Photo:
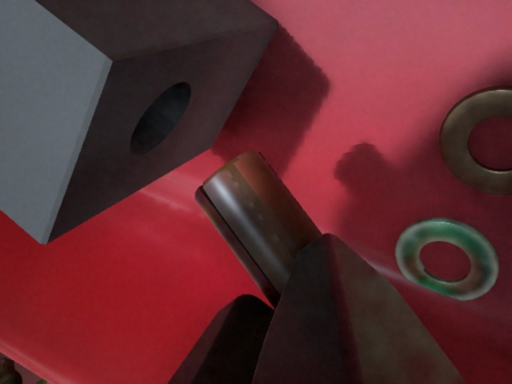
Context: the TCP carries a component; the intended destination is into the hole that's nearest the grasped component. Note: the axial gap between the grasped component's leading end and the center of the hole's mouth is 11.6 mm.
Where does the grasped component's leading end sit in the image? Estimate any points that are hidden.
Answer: (225, 173)
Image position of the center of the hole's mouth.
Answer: (161, 119)
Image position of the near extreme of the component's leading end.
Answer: (218, 168)
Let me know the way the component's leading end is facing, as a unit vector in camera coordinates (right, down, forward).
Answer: [-0.60, -0.79, 0.12]
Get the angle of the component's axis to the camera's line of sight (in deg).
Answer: 79 degrees
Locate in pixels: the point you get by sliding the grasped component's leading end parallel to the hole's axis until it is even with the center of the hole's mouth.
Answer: (150, 114)
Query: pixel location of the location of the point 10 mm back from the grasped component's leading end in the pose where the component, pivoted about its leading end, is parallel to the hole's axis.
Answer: (293, 226)
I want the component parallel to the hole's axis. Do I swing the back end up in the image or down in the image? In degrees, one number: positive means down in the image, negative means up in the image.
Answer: -15
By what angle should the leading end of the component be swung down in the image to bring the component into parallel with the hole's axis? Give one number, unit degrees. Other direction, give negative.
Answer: 15
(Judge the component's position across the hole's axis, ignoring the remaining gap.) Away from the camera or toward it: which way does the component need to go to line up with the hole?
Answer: away
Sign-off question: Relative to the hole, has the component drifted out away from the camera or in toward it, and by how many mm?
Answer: In toward the camera, 3.8 mm
